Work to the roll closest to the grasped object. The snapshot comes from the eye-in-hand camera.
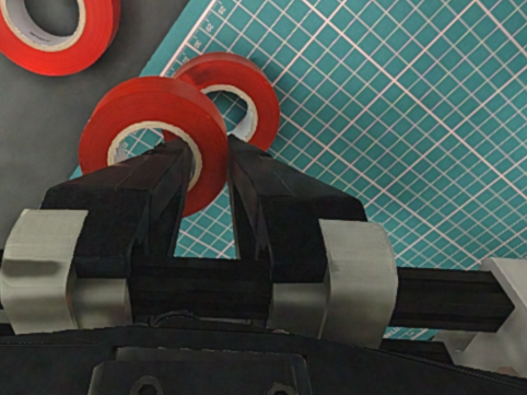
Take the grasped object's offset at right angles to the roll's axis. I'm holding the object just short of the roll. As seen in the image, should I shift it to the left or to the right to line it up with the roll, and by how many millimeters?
To the right, 27.3 mm

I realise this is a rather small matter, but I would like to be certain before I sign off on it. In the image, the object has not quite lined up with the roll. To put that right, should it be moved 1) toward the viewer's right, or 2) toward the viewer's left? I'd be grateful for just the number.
1
